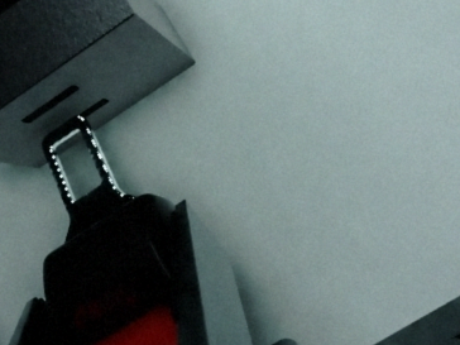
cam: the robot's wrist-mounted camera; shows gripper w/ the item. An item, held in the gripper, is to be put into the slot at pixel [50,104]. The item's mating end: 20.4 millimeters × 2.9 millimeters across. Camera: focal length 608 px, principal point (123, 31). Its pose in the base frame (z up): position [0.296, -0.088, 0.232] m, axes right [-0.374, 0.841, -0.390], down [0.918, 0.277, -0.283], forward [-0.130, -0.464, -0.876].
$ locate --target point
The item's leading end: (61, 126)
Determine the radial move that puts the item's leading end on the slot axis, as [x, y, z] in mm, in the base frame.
[-4.4, 3.4, 14.8]

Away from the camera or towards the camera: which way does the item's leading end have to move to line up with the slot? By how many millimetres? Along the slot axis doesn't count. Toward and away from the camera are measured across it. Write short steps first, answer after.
Leading end at (61, 126), slot at (50, 104)
Gap along the axis ≈ 3.0 mm
Pushed straight in, it lands at (58, 119)
Its miss has a component of 16.9 px away from the camera
Scale that way ≈ 1.07 px/mm
Offset = 16.9 / 1.07 = 15.8 mm
So: Towards, 15.8 mm

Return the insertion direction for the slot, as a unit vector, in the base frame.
[-0.61, -0.79, 0.00]

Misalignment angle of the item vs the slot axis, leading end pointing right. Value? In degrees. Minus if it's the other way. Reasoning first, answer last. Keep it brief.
Leading end at (61, 126)
50 mm back along its center line: (114, 251)
If it were straight, that would be at (120, 251)
The difference has a component of 4.9 px left
At about 3.04 px/mm, that's 4.9 / 3.04 = 1.6 mm
Its back end leans asin(1.6 / 50) = 2° that way, so its leading end points right
So: 2

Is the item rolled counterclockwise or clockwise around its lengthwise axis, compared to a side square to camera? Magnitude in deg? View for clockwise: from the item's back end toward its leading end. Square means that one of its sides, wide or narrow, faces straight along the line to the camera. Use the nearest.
Counterclockwise, 23 deg

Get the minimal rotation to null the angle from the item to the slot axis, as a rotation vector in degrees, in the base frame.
[-5, 4, 0]

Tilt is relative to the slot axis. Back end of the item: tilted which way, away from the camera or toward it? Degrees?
Toward the camera, 6°
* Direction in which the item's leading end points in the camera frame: [-0.40, -0.74, 0.53]
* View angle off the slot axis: 66 deg
